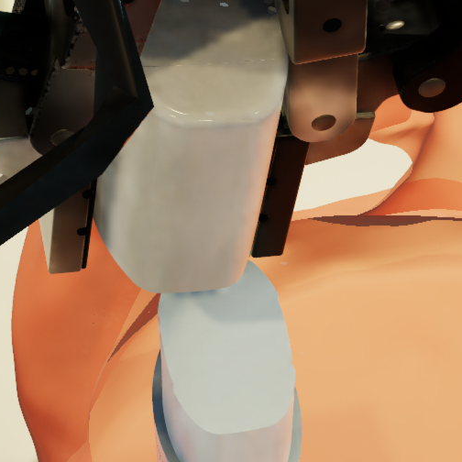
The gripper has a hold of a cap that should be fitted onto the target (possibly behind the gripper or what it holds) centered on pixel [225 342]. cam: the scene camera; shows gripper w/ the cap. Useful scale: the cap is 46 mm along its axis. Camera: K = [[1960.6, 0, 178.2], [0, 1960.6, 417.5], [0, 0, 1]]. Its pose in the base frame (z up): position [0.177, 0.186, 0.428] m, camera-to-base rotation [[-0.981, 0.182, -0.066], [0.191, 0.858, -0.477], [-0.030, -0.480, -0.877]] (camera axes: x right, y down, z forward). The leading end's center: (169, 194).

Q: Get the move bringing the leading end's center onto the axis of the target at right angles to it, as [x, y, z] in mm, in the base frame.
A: [-7.3, 13.8, 0.0]

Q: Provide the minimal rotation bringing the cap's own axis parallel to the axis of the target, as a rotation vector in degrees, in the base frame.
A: [-4, 8, 0]

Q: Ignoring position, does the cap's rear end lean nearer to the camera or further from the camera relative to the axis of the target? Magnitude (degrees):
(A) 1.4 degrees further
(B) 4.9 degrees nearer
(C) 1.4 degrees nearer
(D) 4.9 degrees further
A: D

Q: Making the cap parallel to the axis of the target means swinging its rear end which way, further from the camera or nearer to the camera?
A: Nearer

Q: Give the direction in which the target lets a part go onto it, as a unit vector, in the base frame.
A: [0.00, 0.00, -1.00]

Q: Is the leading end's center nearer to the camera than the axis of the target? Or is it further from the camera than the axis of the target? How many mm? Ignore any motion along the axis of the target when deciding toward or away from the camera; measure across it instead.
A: 12.4 mm further

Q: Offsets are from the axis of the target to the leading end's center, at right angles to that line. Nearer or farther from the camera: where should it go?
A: nearer

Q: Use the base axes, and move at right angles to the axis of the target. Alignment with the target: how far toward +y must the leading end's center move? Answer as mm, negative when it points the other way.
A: 13.8

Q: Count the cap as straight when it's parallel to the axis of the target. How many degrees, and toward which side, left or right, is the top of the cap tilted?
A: 7.4 degrees, right

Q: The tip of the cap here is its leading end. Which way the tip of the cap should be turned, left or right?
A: It should be turned to the right.

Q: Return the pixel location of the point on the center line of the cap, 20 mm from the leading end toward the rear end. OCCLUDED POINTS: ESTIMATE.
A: (180, 119)

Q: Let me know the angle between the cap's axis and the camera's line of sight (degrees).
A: 40.6

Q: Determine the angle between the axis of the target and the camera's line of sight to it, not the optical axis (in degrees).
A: 30.9

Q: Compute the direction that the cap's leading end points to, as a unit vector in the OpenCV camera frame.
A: [-0.10, 0.55, 0.83]

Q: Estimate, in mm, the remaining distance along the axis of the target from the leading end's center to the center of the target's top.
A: 32.4 mm

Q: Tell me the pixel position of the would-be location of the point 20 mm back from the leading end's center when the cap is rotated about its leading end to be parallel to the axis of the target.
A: (165, 127)

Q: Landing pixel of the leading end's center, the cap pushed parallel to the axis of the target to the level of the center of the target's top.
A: (175, 289)

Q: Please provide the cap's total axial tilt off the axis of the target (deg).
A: 8.8
